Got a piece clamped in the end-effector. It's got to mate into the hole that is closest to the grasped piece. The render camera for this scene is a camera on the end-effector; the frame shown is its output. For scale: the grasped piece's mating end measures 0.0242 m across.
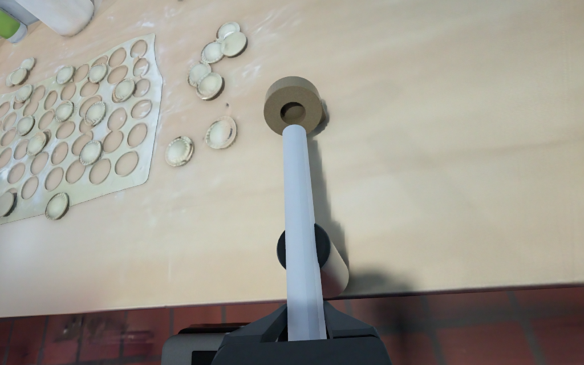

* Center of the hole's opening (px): (293,113)
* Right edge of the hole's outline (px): (305,112)
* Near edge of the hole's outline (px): (292,101)
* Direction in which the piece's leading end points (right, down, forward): [-0.04, -0.81, 0.58]
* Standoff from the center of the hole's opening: 0.033 m
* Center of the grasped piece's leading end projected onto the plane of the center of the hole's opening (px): (293,115)
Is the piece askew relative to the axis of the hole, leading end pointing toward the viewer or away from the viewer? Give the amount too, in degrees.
9 degrees toward
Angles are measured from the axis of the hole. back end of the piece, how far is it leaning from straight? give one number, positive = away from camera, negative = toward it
+9°
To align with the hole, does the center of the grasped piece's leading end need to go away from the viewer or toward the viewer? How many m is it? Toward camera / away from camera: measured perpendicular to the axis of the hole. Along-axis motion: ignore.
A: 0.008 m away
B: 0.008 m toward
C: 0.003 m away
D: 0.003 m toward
D
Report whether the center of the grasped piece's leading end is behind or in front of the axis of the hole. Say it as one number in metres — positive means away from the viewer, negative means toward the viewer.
0.003
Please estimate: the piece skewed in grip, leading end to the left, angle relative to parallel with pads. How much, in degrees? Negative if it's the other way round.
0
